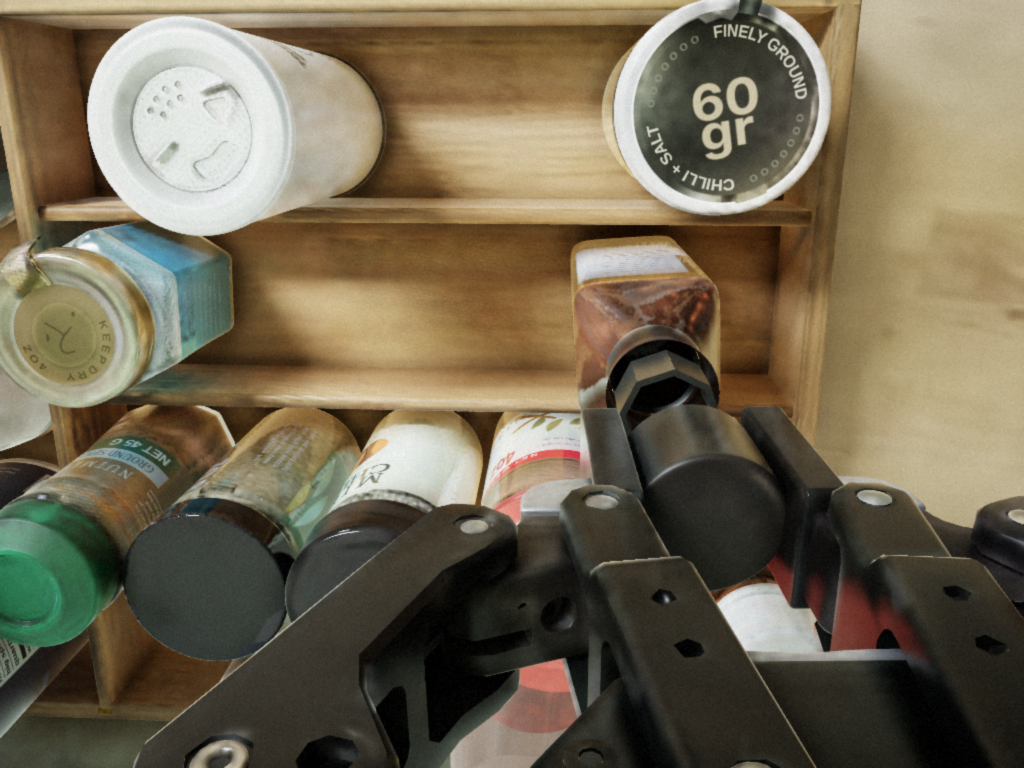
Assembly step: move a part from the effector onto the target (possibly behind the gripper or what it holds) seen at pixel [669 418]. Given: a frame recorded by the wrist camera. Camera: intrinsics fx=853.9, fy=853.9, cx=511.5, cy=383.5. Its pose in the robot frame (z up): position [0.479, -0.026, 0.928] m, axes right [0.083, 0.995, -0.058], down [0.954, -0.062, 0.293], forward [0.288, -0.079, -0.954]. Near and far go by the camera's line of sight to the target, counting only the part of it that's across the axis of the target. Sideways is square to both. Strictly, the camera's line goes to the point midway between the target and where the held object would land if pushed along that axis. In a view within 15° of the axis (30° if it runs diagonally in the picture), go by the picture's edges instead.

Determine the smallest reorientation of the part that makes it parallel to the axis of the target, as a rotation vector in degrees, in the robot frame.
[3, -7, 0]
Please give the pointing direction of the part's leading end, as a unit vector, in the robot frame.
[-0.12, -0.06, -0.99]
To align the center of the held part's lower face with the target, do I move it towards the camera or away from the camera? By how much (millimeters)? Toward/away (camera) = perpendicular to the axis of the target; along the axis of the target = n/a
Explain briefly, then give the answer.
Leading end at [685, 467], target at [669, 418]
Gap along the axis ≈ 22.1 mm
Pushed straight on, it lands at [671, 426]
Its miss has a component of 8.3 px away from the camera
Scale that way ≈ 4.45 px/mm
Offset = 8.3 / 4.45 = 1.9 mm
So: 1.9 mm towards
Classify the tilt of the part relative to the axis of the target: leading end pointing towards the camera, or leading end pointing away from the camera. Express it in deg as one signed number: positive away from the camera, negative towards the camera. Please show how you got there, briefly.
If it were straight, the part would be seen about 24° from end-on
It's seen about 32° from end-on
Its back end leans 32 - 24 = 8° away from the camera, so its leading end points towards the camera
So: -8
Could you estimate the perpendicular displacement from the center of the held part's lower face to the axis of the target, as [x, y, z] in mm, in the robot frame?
[-1.8, -0.3, 0.0]
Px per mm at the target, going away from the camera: 4.5
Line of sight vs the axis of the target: 21°
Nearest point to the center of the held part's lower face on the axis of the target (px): [683, 458]
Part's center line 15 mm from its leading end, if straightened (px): [697, 501]
